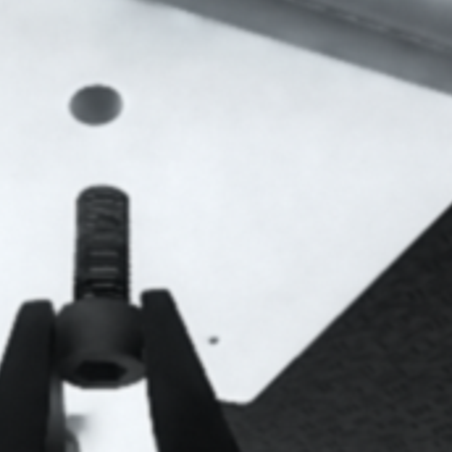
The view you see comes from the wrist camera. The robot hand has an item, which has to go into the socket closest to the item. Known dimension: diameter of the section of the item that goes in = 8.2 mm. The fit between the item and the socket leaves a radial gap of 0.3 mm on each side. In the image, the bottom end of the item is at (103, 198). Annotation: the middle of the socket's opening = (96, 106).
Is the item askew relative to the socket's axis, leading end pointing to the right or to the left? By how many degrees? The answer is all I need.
Right, 4°

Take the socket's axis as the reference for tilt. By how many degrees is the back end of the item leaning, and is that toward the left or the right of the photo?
4°, toward the left.

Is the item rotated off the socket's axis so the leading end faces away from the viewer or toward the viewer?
Toward

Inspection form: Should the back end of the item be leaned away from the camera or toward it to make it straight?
The back end should be leaned 7° toward the camera.
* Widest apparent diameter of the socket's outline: 53 px
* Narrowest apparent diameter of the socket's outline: 39 px
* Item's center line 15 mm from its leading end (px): (101, 285)
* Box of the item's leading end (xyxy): [76, 183, 129, 213]
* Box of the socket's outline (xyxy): [69, 85, 123, 125]
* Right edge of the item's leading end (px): (130, 198)
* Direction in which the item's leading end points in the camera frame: [0.01, -0.81, 0.59]
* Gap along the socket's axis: 21.0 mm
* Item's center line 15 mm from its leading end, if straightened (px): (108, 277)
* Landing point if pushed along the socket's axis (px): (97, 105)
